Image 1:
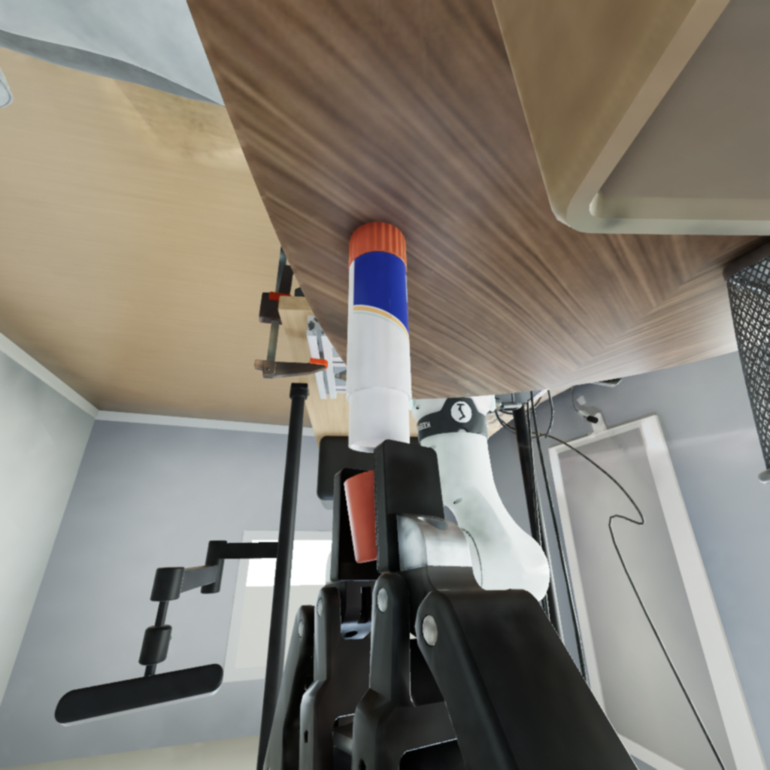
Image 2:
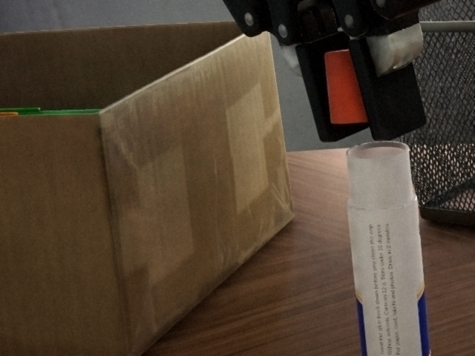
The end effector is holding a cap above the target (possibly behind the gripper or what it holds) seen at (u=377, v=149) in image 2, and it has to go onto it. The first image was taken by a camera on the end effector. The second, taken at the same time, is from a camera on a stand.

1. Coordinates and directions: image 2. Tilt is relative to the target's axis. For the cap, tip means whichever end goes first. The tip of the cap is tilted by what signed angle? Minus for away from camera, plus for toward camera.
+11°
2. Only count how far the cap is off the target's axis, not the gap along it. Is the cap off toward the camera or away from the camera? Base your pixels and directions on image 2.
away from the camera
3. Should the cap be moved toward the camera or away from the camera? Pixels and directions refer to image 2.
toward the camera
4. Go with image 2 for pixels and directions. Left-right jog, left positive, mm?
-2.6 mm
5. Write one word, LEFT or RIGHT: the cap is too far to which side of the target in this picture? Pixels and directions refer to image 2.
LEFT
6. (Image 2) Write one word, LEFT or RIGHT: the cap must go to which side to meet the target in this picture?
RIGHT
